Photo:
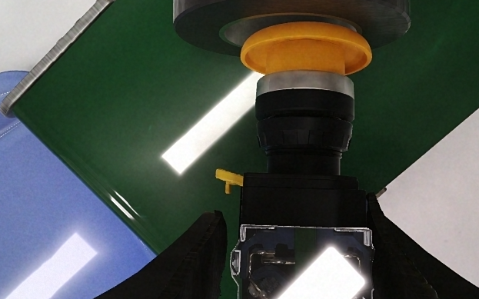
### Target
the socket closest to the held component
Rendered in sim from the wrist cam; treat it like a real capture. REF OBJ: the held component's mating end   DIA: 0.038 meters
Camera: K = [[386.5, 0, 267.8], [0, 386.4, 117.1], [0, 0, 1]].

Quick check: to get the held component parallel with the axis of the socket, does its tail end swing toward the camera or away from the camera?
Away

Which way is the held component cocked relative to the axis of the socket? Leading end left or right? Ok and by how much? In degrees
Right, 1.0°

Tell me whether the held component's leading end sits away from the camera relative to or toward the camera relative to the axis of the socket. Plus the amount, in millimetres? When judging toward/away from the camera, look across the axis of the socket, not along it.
Away, 1 mm

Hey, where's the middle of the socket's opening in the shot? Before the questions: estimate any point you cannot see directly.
(289, 36)

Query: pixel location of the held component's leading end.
(305, 43)

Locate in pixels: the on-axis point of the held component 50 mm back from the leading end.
(302, 216)

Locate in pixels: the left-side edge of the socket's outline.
(225, 37)

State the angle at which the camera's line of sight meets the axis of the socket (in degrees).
74.5°

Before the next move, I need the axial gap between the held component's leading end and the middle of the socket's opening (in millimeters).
2 mm

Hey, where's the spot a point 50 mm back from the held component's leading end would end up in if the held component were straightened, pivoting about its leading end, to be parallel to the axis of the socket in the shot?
(305, 213)

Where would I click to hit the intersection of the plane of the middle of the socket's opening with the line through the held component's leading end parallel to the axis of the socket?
(305, 36)

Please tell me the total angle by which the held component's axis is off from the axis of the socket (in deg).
8.0°
